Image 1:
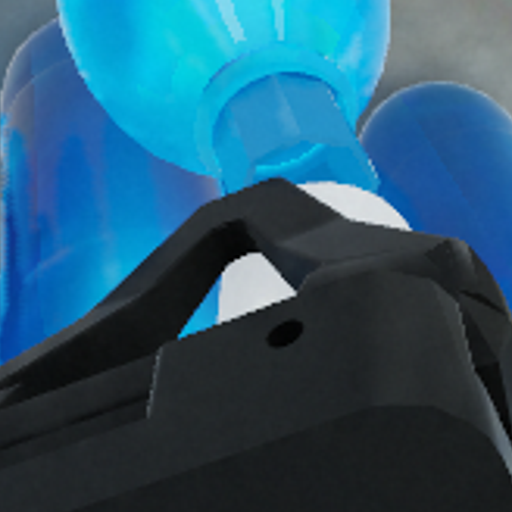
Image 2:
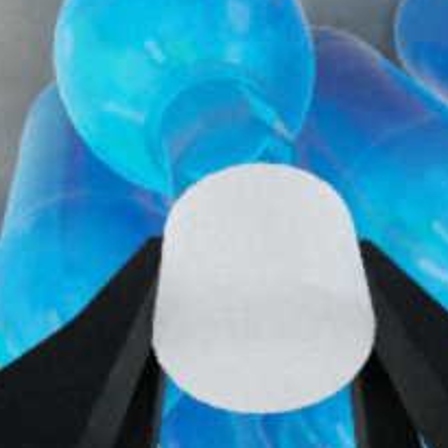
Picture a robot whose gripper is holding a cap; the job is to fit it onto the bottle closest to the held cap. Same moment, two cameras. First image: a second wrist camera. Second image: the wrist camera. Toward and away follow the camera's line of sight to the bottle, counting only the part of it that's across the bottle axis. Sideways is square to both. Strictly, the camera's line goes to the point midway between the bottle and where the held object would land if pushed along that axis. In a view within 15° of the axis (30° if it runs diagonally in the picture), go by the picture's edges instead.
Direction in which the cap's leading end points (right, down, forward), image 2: [0.00, -0.44, 0.90]
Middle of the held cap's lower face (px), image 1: (321, 270)
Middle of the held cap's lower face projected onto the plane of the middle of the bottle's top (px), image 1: (295, 203)

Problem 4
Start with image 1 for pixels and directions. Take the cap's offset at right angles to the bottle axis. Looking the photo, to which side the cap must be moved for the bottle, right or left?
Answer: Right
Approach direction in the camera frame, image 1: [-0.21, -0.46, 0.87]
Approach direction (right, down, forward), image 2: [-0.18, -0.30, 0.94]
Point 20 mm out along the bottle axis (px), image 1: (338, 269)
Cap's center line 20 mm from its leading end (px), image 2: (263, 332)
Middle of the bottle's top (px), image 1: (307, 196)
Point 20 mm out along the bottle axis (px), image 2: (261, 234)
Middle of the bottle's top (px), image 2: (237, 179)

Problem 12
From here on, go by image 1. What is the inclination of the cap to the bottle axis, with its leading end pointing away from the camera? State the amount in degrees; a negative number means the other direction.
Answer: 9.8

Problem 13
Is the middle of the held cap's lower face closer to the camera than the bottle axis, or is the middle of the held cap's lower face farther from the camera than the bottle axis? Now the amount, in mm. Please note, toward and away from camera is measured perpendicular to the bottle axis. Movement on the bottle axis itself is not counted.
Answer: Farther, 0.3 mm
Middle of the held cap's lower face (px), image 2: (259, 241)
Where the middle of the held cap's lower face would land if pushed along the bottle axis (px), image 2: (237, 191)

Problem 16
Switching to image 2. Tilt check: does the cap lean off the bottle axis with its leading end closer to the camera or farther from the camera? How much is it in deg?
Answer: Closer, 4.5°
